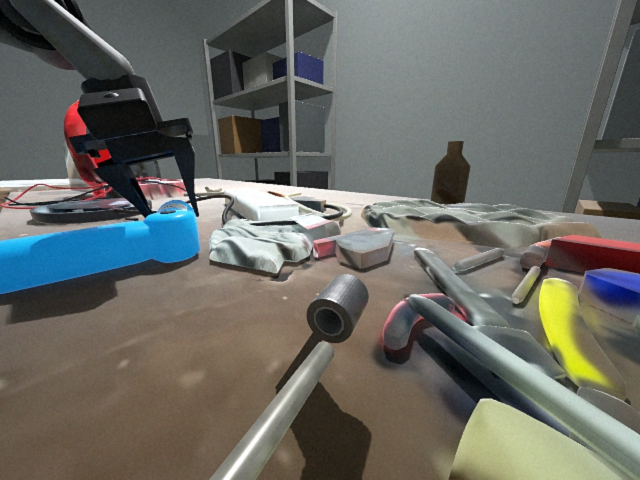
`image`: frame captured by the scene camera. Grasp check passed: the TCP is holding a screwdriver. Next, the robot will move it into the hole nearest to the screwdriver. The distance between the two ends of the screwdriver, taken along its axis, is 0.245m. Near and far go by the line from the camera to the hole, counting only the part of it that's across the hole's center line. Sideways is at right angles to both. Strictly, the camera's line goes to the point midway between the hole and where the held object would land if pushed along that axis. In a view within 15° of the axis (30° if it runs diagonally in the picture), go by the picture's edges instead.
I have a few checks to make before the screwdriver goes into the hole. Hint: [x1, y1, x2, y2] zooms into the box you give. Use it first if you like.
[260, 300, 430, 470]
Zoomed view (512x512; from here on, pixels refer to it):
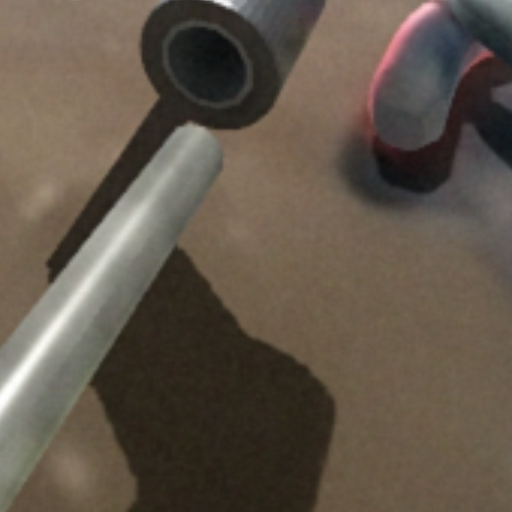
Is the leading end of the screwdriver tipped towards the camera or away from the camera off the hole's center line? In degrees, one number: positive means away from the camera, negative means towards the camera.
6.5
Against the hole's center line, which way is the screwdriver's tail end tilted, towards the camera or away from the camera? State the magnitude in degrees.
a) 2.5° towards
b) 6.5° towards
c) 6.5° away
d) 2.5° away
b
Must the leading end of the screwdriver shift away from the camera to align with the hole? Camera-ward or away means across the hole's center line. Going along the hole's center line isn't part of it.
Yes
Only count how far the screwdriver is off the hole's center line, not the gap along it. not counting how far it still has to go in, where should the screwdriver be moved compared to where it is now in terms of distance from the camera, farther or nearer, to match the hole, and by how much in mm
farther, 3 mm
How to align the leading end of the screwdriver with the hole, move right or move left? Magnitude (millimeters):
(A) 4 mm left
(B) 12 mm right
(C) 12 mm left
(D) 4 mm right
A
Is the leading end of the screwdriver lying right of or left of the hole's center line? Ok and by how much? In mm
4 mm right
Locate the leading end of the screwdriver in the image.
(196, 153)
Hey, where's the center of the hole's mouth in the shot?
(206, 64)
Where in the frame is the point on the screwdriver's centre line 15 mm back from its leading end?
(110, 272)
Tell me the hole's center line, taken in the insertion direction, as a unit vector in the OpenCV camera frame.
[0.41, -0.27, 0.87]
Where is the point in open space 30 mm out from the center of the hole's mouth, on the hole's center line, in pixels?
(42, 298)
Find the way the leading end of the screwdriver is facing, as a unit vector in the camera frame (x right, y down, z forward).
[0.40, -0.15, 0.90]
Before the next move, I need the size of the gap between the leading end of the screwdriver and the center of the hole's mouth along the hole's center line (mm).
14
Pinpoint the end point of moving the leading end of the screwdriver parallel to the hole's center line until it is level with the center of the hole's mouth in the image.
(250, 64)
